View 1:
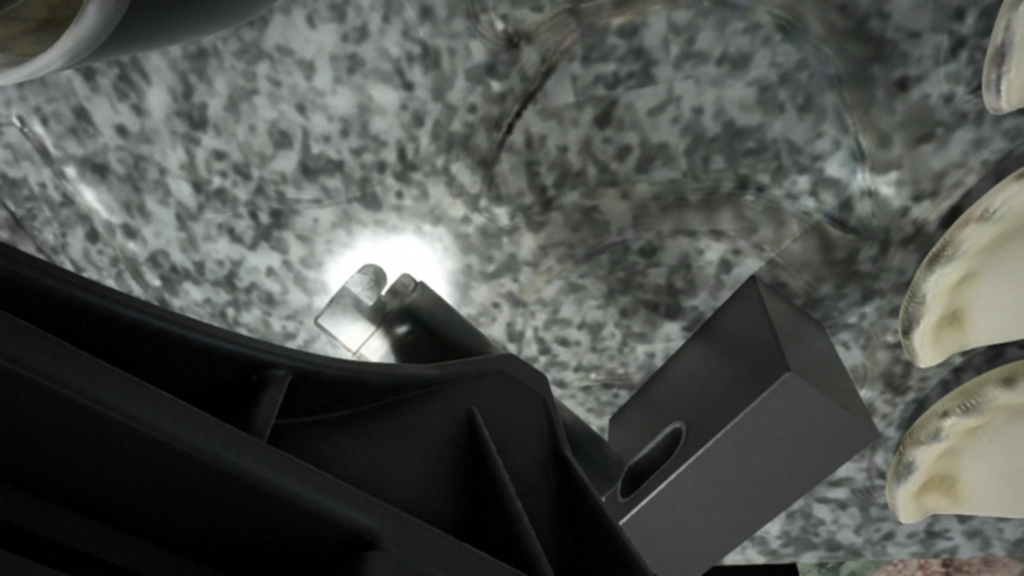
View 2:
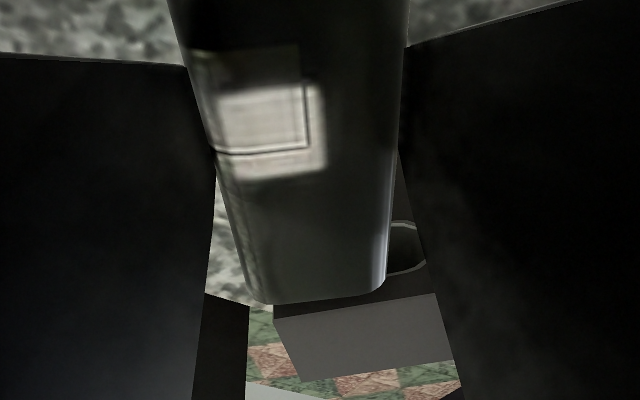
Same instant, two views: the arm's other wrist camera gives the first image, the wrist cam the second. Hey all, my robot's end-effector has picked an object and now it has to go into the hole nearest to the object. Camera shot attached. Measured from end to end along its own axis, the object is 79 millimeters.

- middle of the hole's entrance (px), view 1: x=650, y=460
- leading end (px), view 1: x=594, y=491
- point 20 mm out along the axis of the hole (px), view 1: x=588, y=418
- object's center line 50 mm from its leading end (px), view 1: x=441, y=364
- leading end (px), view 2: x=317, y=275
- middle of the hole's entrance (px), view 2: x=366, y=251
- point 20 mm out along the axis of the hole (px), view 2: x=352, y=180
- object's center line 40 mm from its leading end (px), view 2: x=296, y=66
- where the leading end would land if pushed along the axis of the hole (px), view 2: x=328, y=308
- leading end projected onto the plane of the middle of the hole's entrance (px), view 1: x=628, y=513

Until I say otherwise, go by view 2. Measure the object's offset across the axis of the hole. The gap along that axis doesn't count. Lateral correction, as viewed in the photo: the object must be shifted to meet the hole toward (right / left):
Right

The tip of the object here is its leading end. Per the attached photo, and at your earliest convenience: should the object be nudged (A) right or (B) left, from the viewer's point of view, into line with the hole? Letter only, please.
A

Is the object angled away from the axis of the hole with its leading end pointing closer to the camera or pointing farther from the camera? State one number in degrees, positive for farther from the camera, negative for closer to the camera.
2

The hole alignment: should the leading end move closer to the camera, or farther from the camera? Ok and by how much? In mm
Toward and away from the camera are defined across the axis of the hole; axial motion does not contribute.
farther, 11.2 mm

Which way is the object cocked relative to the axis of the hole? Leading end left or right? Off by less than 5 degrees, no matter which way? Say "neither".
left

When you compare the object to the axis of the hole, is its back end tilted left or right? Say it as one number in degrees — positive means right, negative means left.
8
